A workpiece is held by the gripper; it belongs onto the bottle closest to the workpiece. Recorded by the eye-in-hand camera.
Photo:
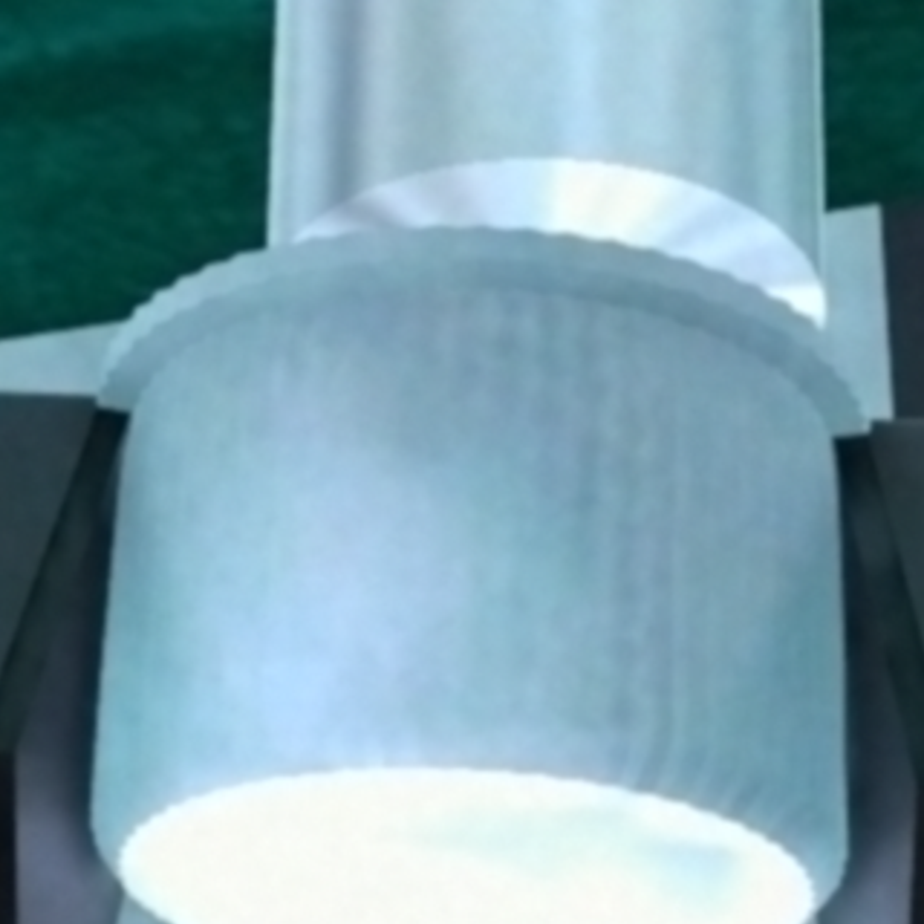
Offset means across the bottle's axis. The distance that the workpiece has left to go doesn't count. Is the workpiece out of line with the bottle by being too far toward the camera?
Yes
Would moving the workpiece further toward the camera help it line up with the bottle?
No
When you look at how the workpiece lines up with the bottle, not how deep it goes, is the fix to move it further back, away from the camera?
Yes
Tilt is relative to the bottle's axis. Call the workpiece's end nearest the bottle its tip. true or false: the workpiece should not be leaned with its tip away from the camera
false
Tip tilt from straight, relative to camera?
4° toward the camera.
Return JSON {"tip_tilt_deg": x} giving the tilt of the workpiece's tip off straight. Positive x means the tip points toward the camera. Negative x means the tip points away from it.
{"tip_tilt_deg": 4}
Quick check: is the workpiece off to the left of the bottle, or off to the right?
It's off to the left.
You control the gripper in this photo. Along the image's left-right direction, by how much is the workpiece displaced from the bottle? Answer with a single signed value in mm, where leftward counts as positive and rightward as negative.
+3 mm
